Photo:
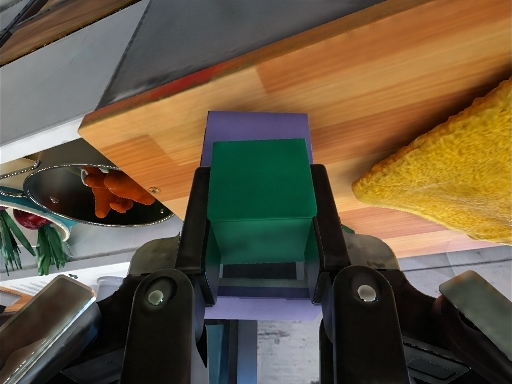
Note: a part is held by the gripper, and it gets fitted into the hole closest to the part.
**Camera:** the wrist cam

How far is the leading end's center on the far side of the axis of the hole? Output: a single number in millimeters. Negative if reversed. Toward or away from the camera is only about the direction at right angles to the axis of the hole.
3.3

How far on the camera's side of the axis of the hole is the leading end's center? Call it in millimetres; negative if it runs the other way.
-3.3

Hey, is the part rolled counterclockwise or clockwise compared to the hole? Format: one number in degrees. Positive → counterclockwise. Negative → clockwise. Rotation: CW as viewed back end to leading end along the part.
2

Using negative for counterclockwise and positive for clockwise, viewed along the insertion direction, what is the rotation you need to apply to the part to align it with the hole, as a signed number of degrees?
+2°

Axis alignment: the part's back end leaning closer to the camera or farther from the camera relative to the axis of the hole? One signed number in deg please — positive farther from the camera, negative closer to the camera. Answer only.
1
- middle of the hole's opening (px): [261, 238]
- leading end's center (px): [262, 225]
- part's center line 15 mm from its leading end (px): [261, 202]

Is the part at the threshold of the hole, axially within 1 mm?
no
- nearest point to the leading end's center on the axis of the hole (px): [261, 233]
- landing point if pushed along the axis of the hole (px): [261, 230]
